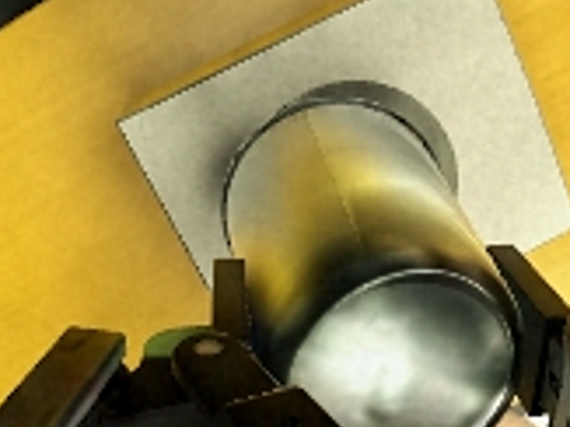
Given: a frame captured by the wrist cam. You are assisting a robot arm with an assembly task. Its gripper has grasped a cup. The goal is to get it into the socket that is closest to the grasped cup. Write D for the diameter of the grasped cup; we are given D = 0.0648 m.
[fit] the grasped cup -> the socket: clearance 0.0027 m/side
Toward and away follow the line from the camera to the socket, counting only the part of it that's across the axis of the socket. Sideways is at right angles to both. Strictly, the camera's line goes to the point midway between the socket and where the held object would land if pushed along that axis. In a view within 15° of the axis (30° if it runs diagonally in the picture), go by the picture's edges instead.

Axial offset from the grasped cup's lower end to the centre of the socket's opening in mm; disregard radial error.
Can't tell exactly at this size: probably 15 to 41 mm. A closer look would settle it.
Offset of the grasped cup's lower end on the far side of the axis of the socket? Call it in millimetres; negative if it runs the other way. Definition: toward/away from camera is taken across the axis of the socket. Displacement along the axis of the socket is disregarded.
-6.0
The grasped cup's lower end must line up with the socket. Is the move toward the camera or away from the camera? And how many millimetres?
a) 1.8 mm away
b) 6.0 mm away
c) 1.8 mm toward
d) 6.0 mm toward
b
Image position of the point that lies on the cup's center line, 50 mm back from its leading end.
(364, 283)
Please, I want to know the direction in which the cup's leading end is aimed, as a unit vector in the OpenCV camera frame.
[0.00, -0.29, 0.96]
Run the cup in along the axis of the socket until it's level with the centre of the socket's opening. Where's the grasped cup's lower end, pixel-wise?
(323, 184)
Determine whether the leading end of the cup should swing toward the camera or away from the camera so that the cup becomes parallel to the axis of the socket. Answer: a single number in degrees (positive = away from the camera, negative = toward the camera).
1
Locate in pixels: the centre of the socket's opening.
(352, 190)
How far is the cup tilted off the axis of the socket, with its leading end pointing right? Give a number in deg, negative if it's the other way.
1
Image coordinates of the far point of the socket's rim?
(396, 278)
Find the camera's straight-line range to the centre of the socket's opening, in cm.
24.5 cm
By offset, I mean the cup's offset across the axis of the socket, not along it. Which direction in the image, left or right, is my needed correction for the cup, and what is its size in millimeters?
Right, 7.2 mm
